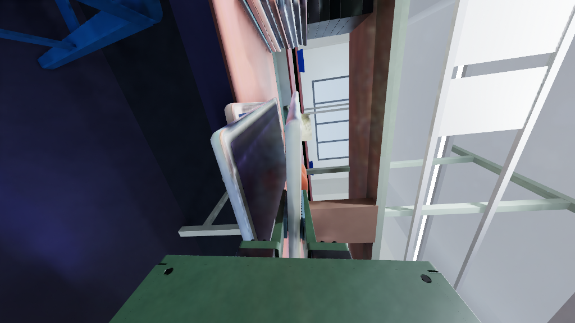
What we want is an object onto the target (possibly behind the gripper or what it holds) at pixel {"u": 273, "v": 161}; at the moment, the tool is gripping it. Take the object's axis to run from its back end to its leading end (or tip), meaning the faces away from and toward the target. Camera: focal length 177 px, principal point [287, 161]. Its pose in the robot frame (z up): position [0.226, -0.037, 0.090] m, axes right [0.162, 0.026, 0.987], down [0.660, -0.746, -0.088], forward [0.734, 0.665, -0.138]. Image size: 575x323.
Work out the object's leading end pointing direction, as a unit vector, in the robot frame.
[-0.12, 0.01, -0.99]

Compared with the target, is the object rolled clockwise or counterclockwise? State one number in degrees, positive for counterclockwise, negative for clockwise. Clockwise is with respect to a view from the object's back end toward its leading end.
1

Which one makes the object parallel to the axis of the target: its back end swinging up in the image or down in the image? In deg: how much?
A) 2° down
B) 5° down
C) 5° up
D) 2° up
C

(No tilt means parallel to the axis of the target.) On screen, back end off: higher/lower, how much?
Lower, 5°

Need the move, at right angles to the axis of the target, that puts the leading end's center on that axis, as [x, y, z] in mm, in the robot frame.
[8.8, 5.5, 0.0]

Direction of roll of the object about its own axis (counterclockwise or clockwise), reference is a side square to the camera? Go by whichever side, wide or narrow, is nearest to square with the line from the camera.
counterclockwise

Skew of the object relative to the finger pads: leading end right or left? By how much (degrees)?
Unclear from this view: somewhere between 110° left and 78° left. I'd look again from closer, or from another side.

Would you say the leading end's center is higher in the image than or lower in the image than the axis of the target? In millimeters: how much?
higher, 2.0 mm

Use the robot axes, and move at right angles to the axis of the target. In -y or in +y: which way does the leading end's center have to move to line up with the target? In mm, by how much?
Can't tell exactly from this view: somewhere between 4.0 mm +y and 14.0 mm +y. I'd look again from closer, or from another side.

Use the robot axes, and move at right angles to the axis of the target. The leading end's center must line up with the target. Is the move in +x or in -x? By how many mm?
Unclear from this view: somewhere between 0.0 mm and 10.0 mm +x. A closer look or another angle would help.

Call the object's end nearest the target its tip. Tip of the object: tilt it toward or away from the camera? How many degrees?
Away, 5°

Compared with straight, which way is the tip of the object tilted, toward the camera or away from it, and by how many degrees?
Toward the camera, 5°

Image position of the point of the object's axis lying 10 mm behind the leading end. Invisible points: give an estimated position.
[298, 158]

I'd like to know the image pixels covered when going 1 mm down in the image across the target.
0.6

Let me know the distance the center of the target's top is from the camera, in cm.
30.1 cm

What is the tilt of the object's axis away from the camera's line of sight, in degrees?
88°

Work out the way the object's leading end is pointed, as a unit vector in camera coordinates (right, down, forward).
[-1.00, 0.00, 0.05]

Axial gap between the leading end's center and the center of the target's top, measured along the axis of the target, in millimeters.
33.1 mm

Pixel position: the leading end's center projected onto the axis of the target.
[292, 159]

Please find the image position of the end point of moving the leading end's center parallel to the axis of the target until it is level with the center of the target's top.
[271, 160]
